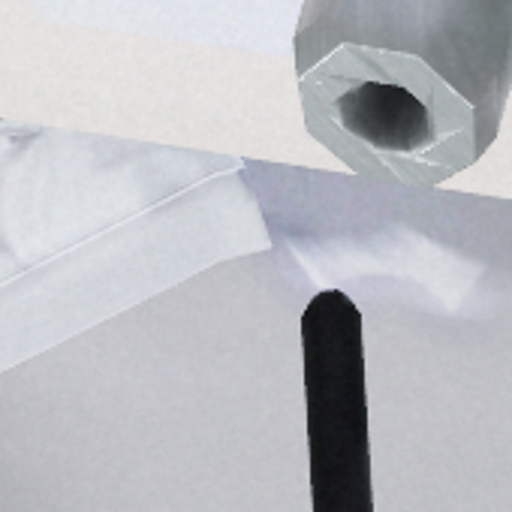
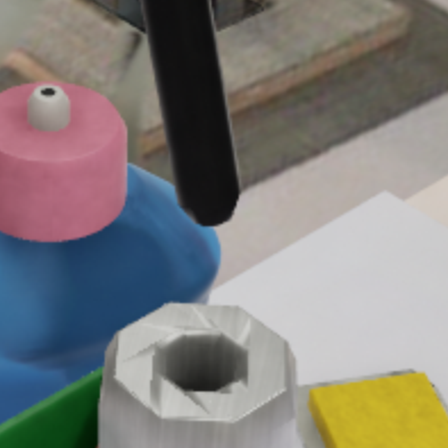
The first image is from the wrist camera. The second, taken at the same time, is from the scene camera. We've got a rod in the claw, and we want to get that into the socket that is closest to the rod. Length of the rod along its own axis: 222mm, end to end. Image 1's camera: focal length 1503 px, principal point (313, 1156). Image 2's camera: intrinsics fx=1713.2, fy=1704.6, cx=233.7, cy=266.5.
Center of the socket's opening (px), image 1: (387, 121)
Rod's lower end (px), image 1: (329, 299)
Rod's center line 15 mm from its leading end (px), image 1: (337, 425)
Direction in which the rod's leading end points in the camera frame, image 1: [-0.06, -1.00, 0.04]
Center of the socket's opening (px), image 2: (201, 358)
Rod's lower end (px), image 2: (214, 220)
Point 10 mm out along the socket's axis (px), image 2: (204, 296)
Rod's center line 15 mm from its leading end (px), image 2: (192, 96)
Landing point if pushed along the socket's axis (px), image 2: (205, 362)
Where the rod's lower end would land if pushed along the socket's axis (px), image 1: (379, 119)
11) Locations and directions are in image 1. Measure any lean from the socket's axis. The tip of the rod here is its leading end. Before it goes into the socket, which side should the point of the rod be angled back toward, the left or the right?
It should be angled back toward the right.
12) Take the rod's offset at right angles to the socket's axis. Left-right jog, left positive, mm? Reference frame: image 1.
-0.9 mm
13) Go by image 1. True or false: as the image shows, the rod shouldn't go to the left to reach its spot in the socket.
True
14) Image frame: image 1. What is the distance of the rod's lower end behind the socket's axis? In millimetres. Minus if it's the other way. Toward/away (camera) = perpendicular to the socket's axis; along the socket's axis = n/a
0.2
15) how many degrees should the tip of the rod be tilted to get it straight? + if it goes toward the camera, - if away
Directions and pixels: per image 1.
+3.9°
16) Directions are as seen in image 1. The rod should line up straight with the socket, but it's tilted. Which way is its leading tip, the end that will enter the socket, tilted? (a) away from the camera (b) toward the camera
a
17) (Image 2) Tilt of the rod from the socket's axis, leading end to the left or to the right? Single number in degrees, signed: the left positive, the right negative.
-12.2
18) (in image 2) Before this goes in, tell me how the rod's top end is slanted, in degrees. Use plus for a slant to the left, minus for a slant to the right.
+12.2°
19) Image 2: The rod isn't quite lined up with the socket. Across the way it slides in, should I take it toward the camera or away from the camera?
away
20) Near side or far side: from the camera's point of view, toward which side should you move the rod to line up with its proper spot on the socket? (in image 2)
Far side
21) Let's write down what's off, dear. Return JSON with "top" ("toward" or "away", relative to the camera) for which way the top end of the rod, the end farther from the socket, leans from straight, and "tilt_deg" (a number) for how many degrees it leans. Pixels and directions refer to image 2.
{"top": "away", "tilt_deg": 14.6}
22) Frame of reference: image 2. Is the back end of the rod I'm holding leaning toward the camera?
No.
